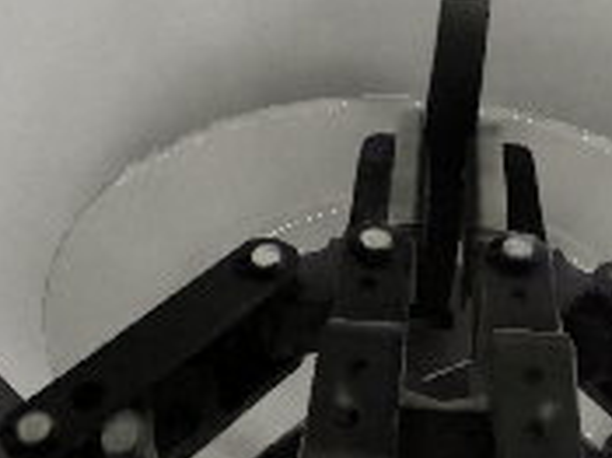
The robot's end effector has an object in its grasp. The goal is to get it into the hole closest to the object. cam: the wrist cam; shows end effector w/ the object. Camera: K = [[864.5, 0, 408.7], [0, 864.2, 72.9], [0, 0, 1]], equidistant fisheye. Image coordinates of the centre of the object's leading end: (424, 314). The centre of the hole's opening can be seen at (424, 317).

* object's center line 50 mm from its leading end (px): (439, 202)
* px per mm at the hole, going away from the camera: 2.6
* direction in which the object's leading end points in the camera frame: [-0.05, 0.71, 0.70]
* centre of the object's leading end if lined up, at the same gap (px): (425, 312)
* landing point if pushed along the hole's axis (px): (423, 319)
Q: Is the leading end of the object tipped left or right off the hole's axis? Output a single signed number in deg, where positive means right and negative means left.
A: 1
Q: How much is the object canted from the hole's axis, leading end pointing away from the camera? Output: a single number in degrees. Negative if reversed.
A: 14
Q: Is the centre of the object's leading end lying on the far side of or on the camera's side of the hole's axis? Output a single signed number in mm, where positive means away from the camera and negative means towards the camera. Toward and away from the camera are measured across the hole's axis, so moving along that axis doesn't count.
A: -0.6
